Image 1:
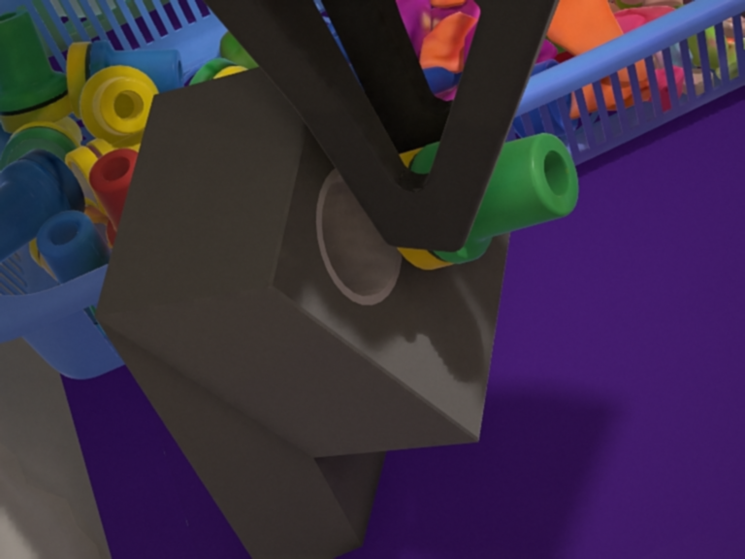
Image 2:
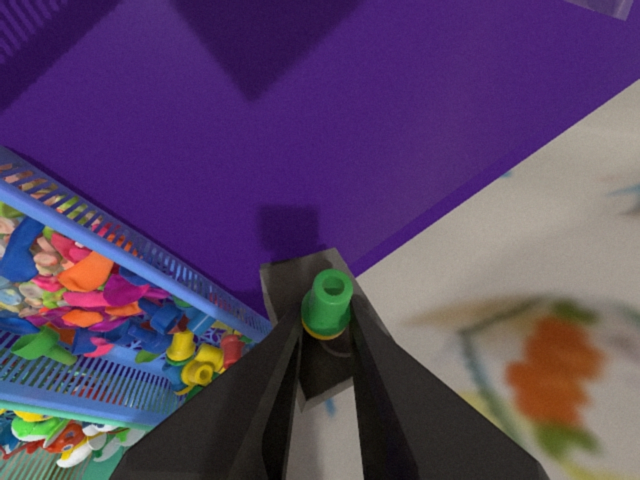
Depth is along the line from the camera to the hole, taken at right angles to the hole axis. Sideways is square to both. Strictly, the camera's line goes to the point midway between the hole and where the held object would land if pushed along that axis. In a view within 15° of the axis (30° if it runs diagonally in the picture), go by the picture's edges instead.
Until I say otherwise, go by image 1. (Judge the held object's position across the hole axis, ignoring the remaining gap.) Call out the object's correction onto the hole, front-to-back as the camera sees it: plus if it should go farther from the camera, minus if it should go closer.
-9.7 mm
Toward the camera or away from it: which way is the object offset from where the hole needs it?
Away
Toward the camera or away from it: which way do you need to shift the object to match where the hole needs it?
Toward
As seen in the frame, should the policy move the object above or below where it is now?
Below
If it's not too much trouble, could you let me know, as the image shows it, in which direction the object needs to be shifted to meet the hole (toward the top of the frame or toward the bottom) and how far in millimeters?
Toward the bottom of the frame, 2.1 mm
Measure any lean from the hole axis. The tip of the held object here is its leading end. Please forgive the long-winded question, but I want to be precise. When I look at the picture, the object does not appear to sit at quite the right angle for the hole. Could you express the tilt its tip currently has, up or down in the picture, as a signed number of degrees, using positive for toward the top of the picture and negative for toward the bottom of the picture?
-4°
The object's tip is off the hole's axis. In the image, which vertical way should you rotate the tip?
Up
